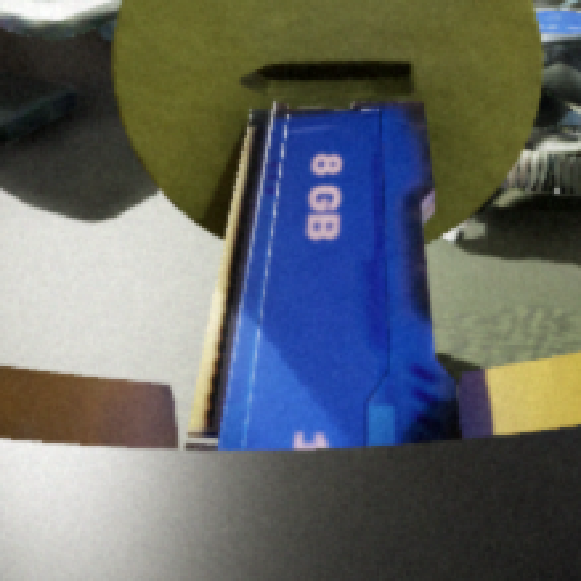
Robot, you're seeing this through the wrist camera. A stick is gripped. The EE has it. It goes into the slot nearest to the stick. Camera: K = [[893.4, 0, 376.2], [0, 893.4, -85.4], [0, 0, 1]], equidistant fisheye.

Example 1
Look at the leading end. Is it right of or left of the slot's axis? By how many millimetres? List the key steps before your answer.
Leading end at (336, 111), slot at (326, 80)
Gap along the axis ≈ 2.3 mm
Pushed straight in, it lands at (336, 107)
Its miss has a component of 10.6 px right
Scale that way ≈ 5.18 px/mm
Offset = 10.6 / 5.18 = 2.0 mm
Answer: 2.0 mm right
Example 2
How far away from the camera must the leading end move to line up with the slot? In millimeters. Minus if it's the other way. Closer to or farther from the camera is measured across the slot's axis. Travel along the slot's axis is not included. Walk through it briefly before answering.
Leading end at (336, 111), slot at (326, 80)
Gap along the axis ≈ 2.3 mm
Pushed straight in, it lands at (336, 107)
Its miss has a component of 27.3 px away from the camera
Scale that way ≈ 4.83 px/mm
Offset = 27.3 / 4.83 = 5.7 mm
Answer: -5.7
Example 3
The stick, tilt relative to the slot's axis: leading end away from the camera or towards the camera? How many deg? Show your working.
Leading end at (336, 111)
50 mm back along its center line: (328, 289)
If it were straight, that would be at (336, 240)
The difference has a component of 52.5 px away from the camera
At about 5.88 px/mm, that's 52.5 / 5.88 = 8.9 mm
Its back end leans asin(8.9 / 50) = 10° that way, so its leading end points towards the camera
Answer: 10° towards
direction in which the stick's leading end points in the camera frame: [-0.01, -0.33, 0.95]
